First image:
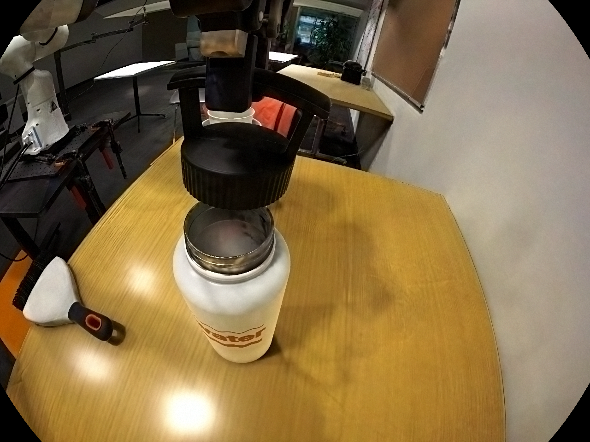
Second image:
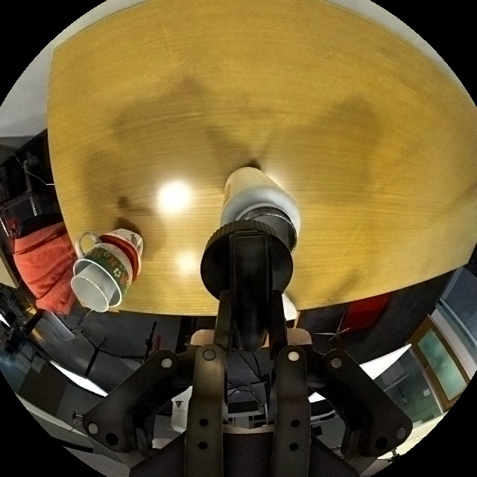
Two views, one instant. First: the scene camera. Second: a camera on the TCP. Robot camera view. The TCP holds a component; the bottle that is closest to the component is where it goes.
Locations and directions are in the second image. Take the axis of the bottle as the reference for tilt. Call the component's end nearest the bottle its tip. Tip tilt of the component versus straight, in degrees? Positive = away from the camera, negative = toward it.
+4°
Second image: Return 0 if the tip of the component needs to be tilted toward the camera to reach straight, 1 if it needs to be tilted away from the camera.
0
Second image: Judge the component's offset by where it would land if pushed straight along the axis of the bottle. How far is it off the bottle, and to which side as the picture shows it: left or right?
20.8 mm to the left
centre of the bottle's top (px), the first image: (228,220)
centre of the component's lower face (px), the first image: (236,175)
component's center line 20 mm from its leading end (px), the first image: (238,147)
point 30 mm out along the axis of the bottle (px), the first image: (226,182)
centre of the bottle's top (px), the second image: (266,243)
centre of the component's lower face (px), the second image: (245,258)
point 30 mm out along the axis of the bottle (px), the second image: (273,261)
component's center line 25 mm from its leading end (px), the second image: (247,276)
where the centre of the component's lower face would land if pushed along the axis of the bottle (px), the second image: (244,246)
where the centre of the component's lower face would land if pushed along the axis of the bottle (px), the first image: (236,199)
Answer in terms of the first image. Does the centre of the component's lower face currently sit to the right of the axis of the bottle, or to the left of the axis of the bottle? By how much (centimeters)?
0.60 cm right
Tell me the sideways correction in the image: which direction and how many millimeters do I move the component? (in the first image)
Left, 6.0 mm
